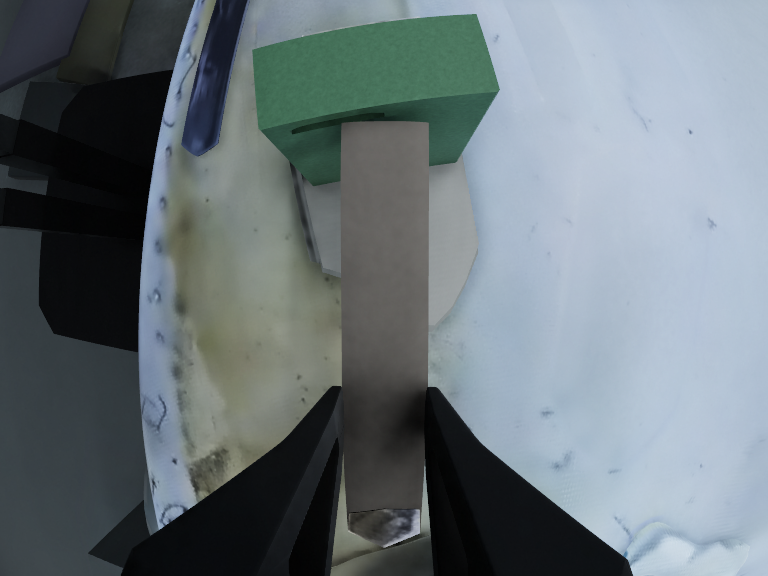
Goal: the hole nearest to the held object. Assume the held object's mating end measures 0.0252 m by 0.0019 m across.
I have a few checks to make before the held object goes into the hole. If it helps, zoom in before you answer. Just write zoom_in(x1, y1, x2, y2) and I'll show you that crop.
zoom_in(220, 30, 680, 490)
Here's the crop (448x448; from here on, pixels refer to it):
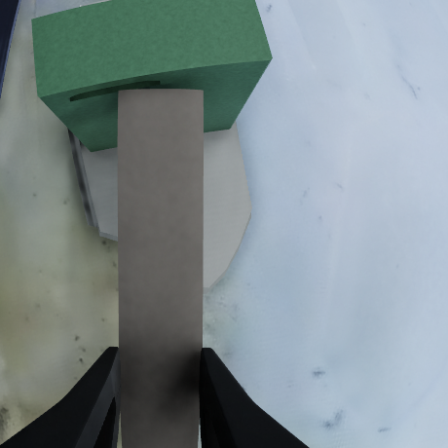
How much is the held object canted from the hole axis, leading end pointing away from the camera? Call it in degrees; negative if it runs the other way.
-1
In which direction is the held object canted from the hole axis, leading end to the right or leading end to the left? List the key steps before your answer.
Leading end at [160, 89]
50 mm back along its center line: [160, 258]
If it were straight, that would be at [190, 256]
The difference has a component of 29.4 px to the left
At about 3.5 px/mm, that's 29.4 / 3.5 = 8.4 mm
Its tail end leans asin(8.4 / 50) = 10° that way, so its leading end points to the right
So: Right
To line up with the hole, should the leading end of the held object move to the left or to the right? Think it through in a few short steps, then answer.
Leading end at [160, 89], hole at [113, 89]
Gap along the axis ≈ 2.9 mm
Pushed straight in, it lands at [159, 81]
Its miss has a component of 46.3 px to the right
Scale that way ≈ 3.35 px/mm
Offset = 46.3 / 3.35 = 13.8 mm
So: Left
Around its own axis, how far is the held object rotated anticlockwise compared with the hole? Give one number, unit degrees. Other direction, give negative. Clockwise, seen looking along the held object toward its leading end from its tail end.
0
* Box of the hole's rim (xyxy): [68, 80, 160, 101]
